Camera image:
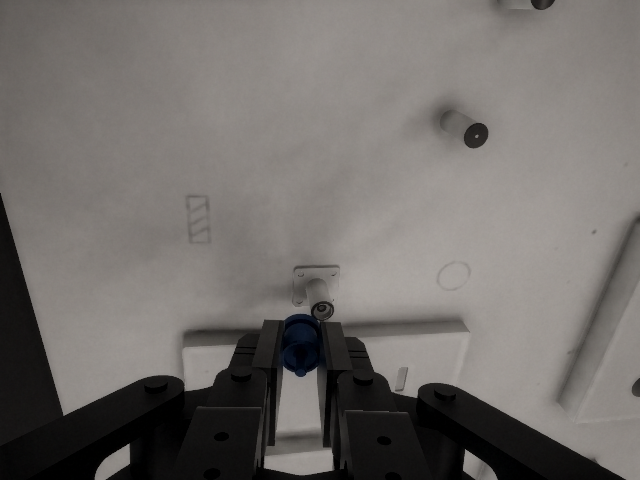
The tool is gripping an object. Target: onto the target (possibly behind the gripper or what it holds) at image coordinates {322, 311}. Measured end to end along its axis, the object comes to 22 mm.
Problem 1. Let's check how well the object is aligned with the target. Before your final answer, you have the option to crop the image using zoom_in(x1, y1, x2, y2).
zoom_in(230, 290, 350, 410)
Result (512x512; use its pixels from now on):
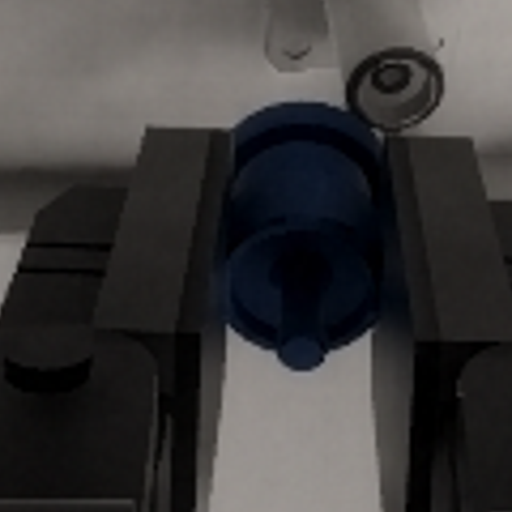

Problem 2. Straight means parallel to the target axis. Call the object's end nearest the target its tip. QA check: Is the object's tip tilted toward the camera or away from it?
The tip is tilted 5° away from the camera.

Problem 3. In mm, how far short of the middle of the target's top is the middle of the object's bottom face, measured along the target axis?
1.9 mm

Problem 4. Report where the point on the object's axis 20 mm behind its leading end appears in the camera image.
(298, 332)

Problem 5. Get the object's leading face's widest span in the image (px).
174 px

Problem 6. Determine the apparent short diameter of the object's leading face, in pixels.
144 px

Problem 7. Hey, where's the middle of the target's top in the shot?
(396, 93)

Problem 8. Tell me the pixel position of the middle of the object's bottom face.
(302, 170)

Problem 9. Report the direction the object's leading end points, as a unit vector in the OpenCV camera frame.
[-0.02, -0.41, 0.91]

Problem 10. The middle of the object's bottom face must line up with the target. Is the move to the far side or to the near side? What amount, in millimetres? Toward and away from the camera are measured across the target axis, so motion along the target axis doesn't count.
Near side, 4.2 mm

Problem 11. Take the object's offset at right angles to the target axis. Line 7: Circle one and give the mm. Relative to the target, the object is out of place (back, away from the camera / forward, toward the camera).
Back, away from the camera, 4.2 mm

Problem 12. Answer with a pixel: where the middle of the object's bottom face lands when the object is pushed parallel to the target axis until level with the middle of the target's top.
(299, 156)

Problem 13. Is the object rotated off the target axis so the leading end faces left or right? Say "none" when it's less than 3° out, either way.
Right

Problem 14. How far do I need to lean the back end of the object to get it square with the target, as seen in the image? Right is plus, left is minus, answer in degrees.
7°
